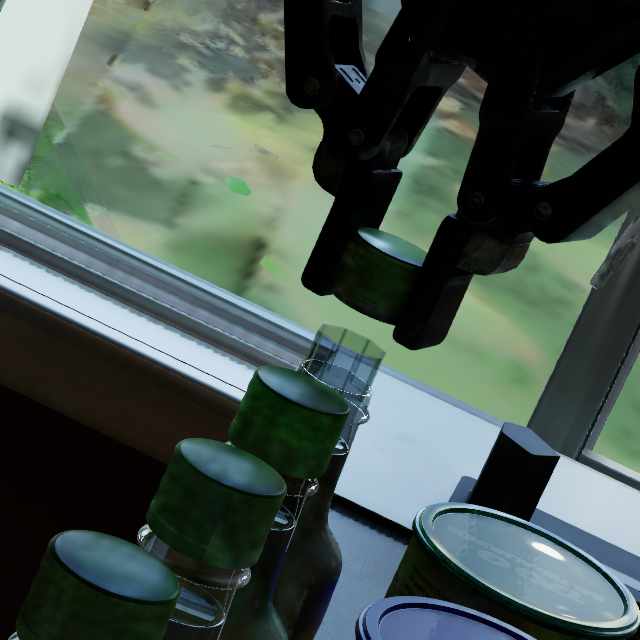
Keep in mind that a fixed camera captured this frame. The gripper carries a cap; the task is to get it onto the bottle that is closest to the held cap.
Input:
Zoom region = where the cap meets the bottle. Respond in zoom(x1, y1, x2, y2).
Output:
zoom(250, 240, 430, 420)
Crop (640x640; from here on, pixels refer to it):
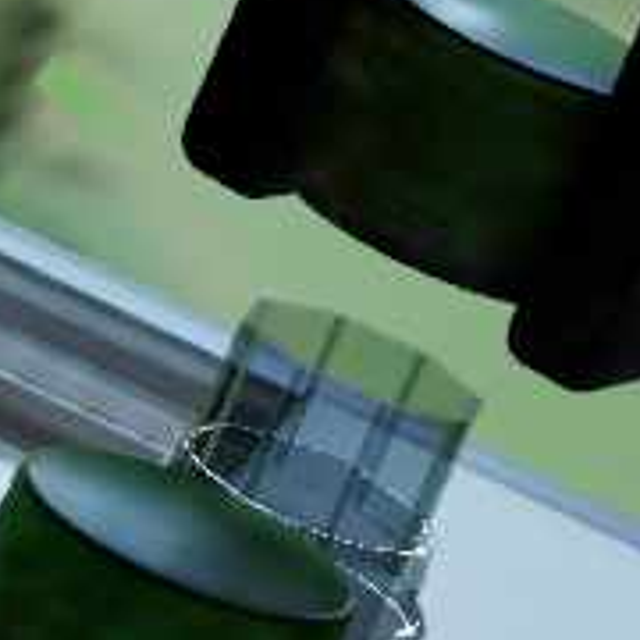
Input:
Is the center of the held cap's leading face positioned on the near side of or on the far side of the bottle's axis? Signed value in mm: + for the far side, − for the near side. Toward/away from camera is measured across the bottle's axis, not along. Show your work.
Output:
Bottom at (432, 231), bottle at (363, 359)
Gap along the axis ≈ 11.1 mm
Pushed straight on, it lands at (376, 358)
Its miss has a component of 6.5 px to the far side
Scale that way ≈ 3.51 px/mm
Offset = 6.5 / 3.51 = 1.9 mm
So: +1.9
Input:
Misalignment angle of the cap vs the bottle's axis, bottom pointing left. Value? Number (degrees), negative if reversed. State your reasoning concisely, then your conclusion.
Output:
Bottom at (432, 231)
10 mm back along its center line: (484, 115)
If it were straight, that would be at (483, 115)
The difference has a component of 1.3 px right
At about 13.09 px/mm, that's 1.3 / 13.09 = 0.1 mm
Its rear end leans asin(0.1 / 10) = 1° that way, so its bottom points left
So: +1
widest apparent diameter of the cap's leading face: 334 px
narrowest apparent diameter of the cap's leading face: 85 px
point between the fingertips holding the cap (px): (425, 261)
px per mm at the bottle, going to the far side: 3.5
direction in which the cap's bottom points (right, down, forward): [-0.39, 0.88, 0.27]
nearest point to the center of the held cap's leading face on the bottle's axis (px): (419, 232)
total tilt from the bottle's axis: 1°
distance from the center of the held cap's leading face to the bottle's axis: 2.0 mm
